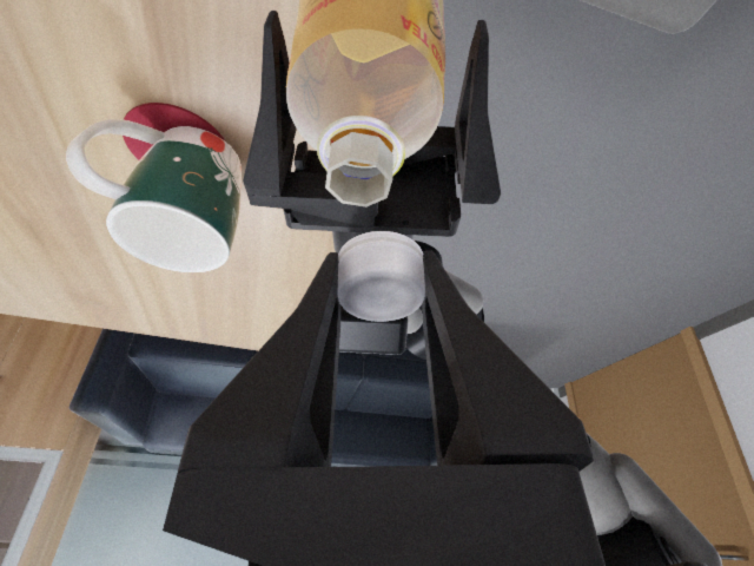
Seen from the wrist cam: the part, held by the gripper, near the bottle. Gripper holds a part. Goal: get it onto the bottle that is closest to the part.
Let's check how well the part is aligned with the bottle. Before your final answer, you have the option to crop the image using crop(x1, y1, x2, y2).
crop(290, 150, 500, 360)
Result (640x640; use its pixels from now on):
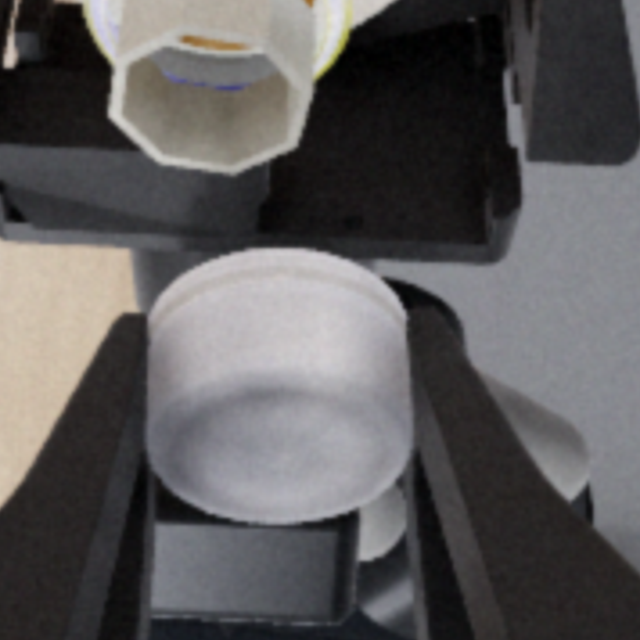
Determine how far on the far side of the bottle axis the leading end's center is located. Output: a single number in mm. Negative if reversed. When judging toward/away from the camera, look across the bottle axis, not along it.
13
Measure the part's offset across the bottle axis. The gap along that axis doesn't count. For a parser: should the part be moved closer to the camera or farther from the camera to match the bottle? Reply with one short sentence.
It should be moved closer to the camera.
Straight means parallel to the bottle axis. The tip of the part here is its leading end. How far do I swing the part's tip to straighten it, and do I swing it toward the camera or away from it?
7°, toward the camera
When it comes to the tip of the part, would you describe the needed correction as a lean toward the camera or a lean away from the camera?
Toward
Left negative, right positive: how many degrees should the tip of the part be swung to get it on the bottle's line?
2°
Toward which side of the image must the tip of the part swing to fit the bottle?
Right
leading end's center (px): (277, 341)
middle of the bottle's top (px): (209, 104)
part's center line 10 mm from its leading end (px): (278, 411)
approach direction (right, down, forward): [0.04, -0.85, 0.52]
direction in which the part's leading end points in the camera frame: [-0.01, -0.79, 0.61]
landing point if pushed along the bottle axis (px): (284, 183)
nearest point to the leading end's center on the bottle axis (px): (195, 267)
